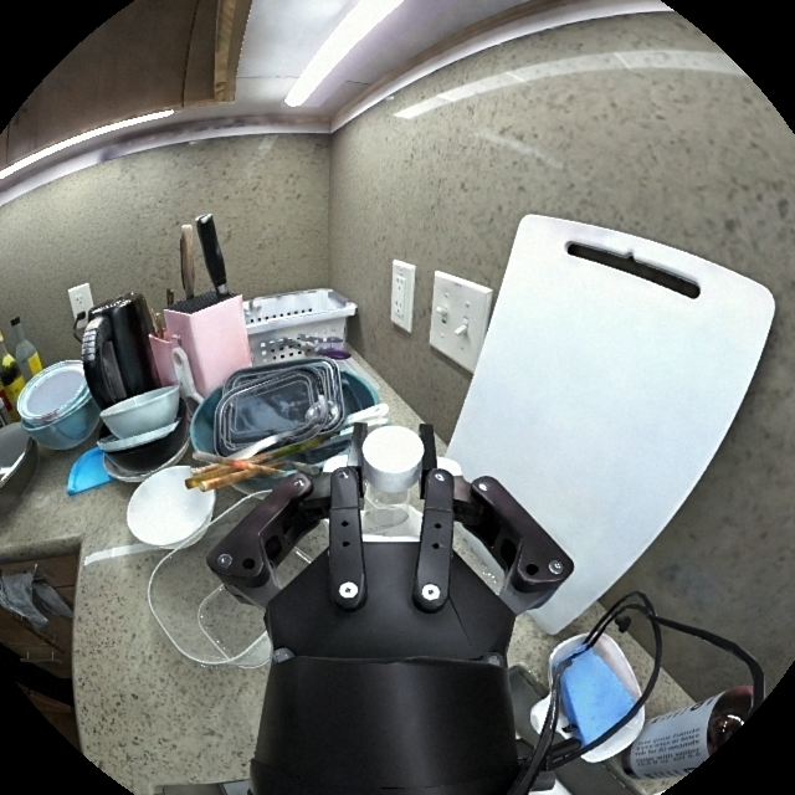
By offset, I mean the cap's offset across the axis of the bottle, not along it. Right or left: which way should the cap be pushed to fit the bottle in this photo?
It should be pushed to the left.

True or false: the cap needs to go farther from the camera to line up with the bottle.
False

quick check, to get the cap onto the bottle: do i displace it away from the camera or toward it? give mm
toward the camera, 8 mm

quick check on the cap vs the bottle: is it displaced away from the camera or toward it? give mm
away from the camera, 8 mm

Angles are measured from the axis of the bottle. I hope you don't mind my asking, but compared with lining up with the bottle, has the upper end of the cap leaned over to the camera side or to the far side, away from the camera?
Camera side

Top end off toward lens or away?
toward

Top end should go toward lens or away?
away
